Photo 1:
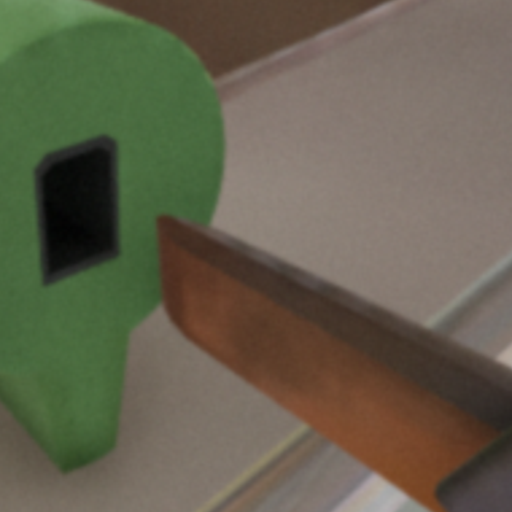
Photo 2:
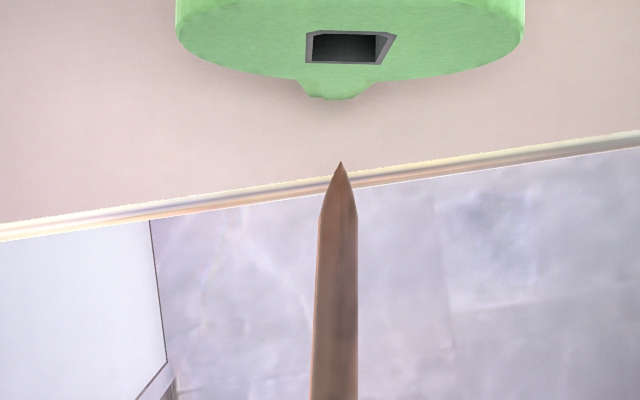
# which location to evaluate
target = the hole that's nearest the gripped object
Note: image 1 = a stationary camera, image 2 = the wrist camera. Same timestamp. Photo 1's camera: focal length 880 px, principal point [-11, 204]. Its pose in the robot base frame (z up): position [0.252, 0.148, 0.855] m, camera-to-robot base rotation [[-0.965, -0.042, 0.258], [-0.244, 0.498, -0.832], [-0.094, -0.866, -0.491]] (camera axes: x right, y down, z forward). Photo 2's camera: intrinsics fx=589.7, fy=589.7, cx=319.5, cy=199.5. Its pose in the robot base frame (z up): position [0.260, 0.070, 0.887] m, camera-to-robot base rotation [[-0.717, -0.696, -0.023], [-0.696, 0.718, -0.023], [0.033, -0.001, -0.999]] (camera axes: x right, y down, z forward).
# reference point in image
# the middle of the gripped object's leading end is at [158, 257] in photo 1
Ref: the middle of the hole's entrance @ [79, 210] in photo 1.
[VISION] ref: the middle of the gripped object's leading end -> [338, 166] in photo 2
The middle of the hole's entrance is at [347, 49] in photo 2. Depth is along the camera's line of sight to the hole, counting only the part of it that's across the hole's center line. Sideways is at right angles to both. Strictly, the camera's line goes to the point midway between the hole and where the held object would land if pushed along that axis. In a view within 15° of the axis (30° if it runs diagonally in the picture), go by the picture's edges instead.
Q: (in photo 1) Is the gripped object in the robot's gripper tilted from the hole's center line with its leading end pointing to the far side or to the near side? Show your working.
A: If it were straight, the gripped object would be seen about 49° from end-on
It's seen about 44° from end-on
Its rear end leans 49 - 44 = 5° to the near side, so its leading end points to the far side
Answer: Far side
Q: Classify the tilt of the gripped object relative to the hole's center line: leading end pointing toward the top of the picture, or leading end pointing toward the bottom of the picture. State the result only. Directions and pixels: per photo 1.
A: Down
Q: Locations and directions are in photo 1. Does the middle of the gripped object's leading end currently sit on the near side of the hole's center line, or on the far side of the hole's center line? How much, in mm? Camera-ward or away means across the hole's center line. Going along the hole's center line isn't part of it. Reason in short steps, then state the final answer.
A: Photo 1: leading end at [158, 257], hole at [79, 210]
Photo 2: leading end at [338, 166], hole at [347, 49]
Let g be the gap along the axis, d the offset away from photo 1's camera, and s the offset downward in photo 1
s ≈ -0.9 mm
In photo 1 it looks 10.6 mm out along the axis: 0.69 g + 0.73 d = 10.6
In photo 2 it looks 17.1 mm out along the axis: 0.97 g + 0.19 d + 0.16 s = 17.1
Solving: g = 18.3 mm, d = -2.8 mm
Answer: 2.8 mm to the near side
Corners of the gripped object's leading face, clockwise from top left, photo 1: [149, 212], [160, 208], [166, 299], [156, 304]
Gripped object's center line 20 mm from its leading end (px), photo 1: [286, 331]
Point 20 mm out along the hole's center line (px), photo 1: [176, 278]
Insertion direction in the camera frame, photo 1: [-0.48, -0.39, 0.78]
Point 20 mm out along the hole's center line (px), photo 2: [345, 178]
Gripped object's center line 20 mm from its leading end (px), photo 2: [334, 300]
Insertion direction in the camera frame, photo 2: [0.02, -1.00, 0.00]
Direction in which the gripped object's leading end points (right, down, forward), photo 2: [0.03, -0.99, 0.10]
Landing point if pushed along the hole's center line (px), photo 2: [340, 44]
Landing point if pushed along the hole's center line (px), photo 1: [70, 196]
